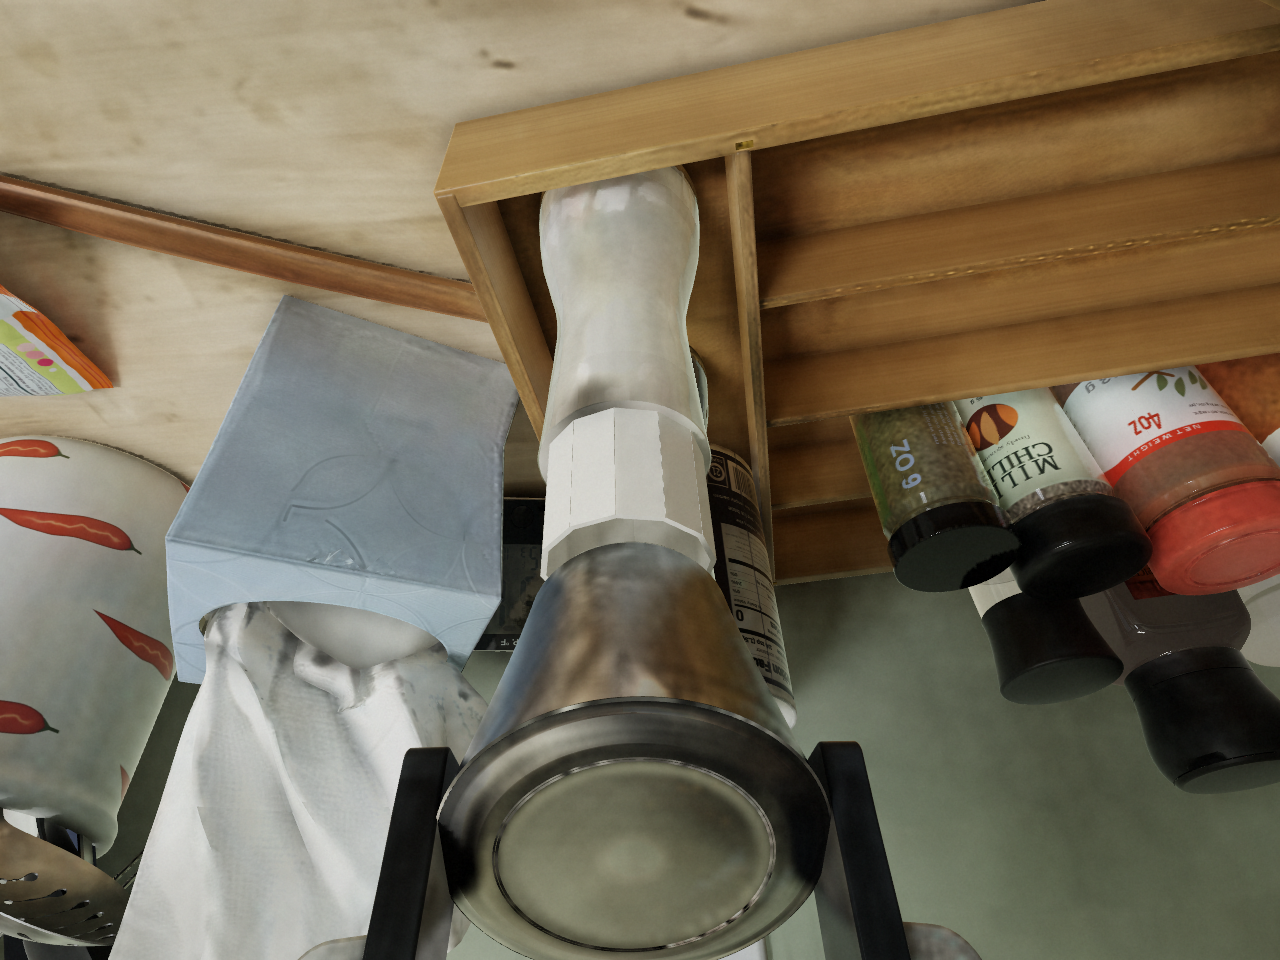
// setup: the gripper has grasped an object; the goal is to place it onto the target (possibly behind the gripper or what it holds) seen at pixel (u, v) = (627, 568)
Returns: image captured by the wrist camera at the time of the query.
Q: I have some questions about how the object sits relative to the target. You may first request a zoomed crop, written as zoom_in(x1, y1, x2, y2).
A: zoom_in(250, 270, 940, 960)
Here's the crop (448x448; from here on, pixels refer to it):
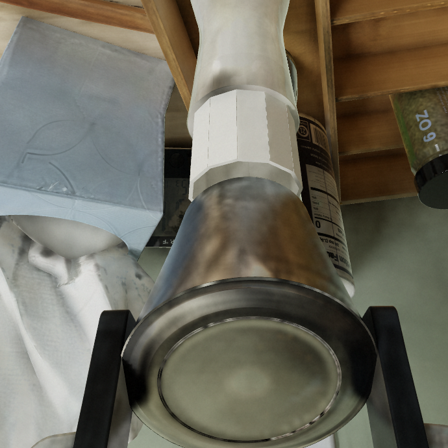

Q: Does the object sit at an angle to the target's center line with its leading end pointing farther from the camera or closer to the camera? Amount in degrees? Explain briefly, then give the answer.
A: If it were straight, the object would be seen about 62° from end-on
It's seen about 37° from end-on
Its rear end leans 62 - 37 = 25° closer to the camera, so its leading end points farther from the camera
Answer: Farther, 25°

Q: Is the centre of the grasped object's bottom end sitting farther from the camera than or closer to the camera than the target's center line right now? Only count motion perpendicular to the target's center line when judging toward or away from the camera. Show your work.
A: Leading end at [246, 232], target at [245, 193]
Gap along the axis ≈ 11.9 mm
Pushed straight on, it lands at [245, 205]
Its miss has a component of 11.6 px farther from the camera
Scale that way ≈ 1.43 px/mm
Offset = 11.6 / 1.43 = 8.1 mm
Answer: Farther
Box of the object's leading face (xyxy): [181, 175, 311, 282]
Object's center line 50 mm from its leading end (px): [249, 347]
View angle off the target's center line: 57°
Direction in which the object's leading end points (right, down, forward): [-0.03, -0.42, 0.91]
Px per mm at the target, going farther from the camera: 1.5
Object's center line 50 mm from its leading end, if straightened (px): [250, 383]
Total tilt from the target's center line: 25°
